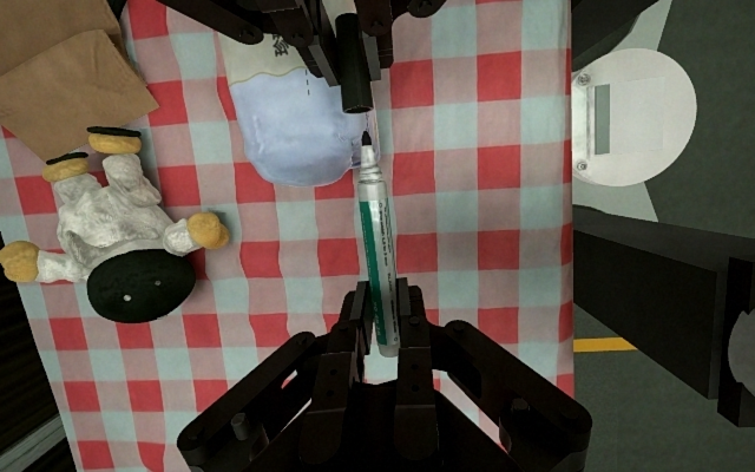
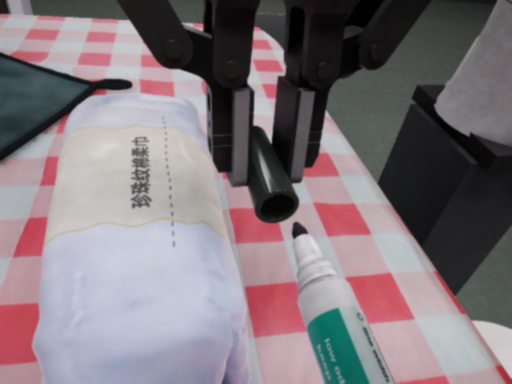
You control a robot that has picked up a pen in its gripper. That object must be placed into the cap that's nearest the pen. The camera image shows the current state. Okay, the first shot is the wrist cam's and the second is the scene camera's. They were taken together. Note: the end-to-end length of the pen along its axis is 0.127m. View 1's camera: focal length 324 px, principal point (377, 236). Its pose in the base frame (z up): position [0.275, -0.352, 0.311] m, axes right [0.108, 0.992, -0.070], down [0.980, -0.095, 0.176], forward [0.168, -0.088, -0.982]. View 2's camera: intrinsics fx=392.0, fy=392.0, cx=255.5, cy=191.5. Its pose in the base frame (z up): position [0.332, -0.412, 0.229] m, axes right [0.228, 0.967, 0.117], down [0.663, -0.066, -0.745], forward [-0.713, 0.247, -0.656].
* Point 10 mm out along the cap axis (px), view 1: (360, 130)
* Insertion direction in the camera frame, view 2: [-0.23, -0.67, 0.71]
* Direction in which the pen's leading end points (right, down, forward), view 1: [-0.12, -0.97, -0.21]
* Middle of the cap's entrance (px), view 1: (358, 110)
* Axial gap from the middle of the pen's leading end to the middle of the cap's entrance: 11.0 mm
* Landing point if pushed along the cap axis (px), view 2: (286, 200)
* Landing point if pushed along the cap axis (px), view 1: (362, 108)
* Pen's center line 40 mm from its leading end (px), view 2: (341, 338)
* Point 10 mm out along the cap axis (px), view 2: (285, 228)
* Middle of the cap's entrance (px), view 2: (277, 207)
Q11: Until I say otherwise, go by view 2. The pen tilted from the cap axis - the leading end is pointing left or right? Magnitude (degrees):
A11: Right, 1°
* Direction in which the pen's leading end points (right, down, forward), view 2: [-0.23, -0.69, 0.68]
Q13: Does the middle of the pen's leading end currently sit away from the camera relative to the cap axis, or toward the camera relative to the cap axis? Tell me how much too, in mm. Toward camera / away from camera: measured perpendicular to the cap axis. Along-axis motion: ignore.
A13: Toward, 1.9 mm
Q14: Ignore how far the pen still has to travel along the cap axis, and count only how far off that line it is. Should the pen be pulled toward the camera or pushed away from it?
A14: pushed
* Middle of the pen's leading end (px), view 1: (365, 130)
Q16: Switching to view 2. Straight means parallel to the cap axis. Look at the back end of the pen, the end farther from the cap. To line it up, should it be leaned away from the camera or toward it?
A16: Toward it
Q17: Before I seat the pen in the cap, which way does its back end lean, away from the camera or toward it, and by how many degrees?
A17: Away from the camera, by 2 degrees.
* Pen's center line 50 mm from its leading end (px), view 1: (376, 225)
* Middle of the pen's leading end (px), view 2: (295, 223)
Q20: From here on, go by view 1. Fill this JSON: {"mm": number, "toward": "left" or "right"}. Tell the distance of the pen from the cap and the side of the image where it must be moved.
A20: {"mm": 2.4, "toward": "left"}
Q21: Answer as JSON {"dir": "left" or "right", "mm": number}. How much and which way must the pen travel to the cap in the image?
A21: {"dir": "left", "mm": 2.4}
